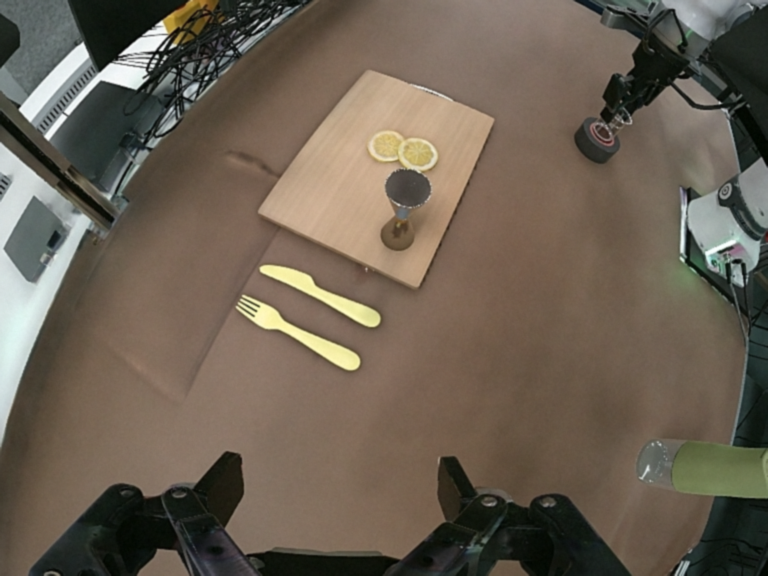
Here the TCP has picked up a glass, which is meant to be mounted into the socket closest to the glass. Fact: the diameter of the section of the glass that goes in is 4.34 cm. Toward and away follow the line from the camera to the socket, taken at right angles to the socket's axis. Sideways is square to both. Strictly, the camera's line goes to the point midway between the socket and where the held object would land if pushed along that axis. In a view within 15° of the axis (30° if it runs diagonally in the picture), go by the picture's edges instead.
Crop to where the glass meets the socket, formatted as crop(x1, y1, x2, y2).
crop(560, 90, 660, 190)
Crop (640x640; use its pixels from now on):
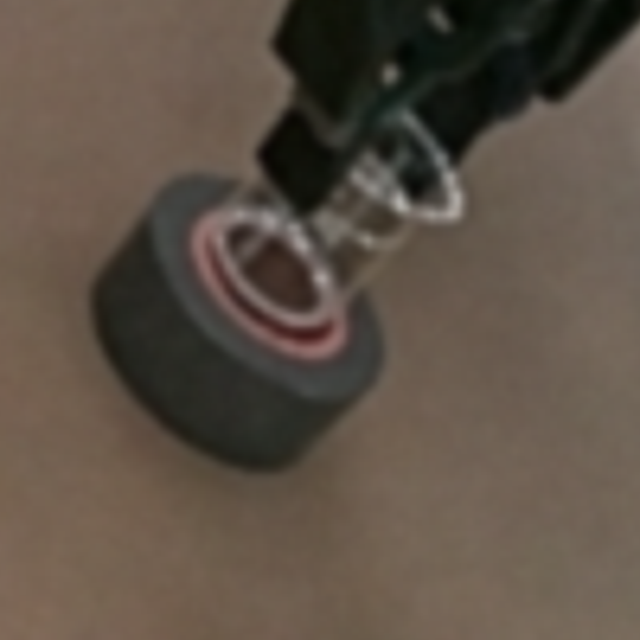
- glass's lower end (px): (270, 271)
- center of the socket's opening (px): (271, 281)
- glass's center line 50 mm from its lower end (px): (362, 165)
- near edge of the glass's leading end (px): (245, 301)
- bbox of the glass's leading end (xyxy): [211, 216, 327, 329]
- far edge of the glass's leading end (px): (293, 243)
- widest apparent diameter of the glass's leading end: 143 px
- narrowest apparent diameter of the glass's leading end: 74 px
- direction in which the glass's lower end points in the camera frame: [-0.06, 0.26, 0.96]
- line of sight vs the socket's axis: 56°
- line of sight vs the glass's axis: 56°
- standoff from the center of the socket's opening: 2.3 mm
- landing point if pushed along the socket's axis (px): (266, 276)
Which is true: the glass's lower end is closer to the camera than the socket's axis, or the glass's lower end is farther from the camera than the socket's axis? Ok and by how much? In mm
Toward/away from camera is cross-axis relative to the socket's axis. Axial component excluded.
Can't tell exactly from this view: probably between 5.0 mm closer and 10.0 mm farther. A closer look or another angle would help.
